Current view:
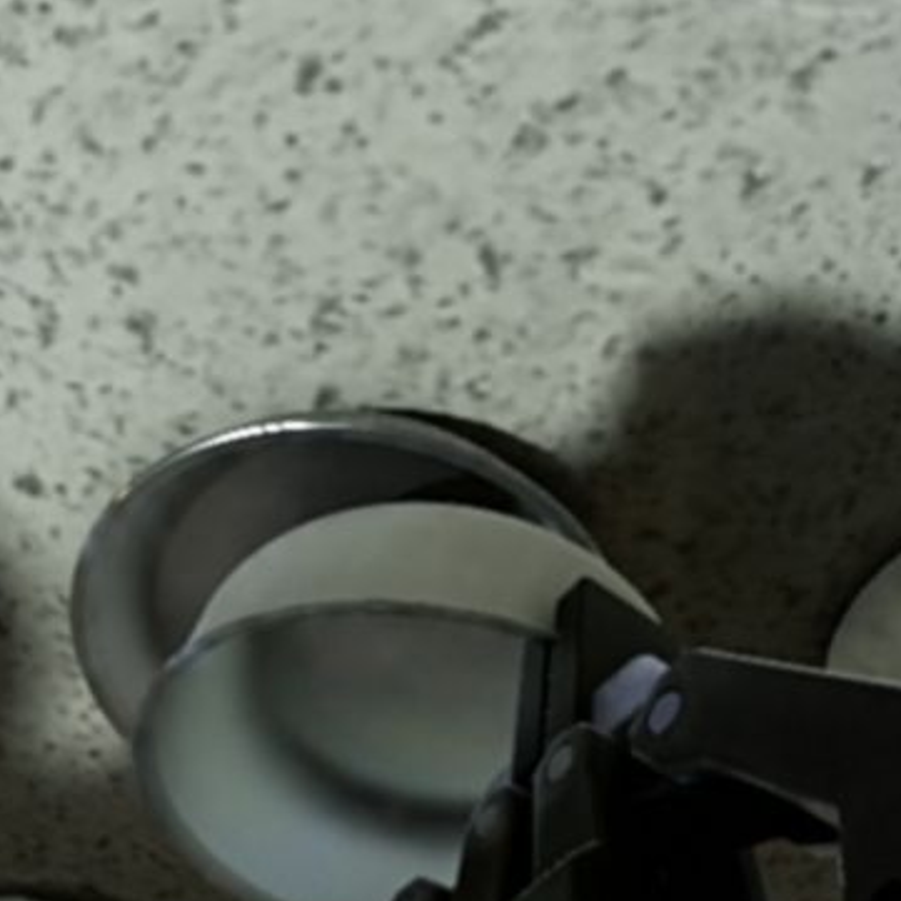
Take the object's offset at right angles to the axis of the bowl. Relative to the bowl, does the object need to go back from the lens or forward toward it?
Back from the lens, 13.1 mm.

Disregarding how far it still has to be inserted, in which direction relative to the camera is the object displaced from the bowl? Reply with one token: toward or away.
toward

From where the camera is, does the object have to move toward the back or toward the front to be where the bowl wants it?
back

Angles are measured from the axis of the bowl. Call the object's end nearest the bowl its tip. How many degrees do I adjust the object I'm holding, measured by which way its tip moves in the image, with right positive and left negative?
-7°

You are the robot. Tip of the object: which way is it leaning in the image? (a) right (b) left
a

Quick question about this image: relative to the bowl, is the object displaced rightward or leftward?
It's displaced rightward.

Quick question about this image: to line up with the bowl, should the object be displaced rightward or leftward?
It should be displaced leftward.

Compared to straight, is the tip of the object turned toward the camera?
Yes

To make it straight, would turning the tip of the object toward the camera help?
No

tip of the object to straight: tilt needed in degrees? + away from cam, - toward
+2°
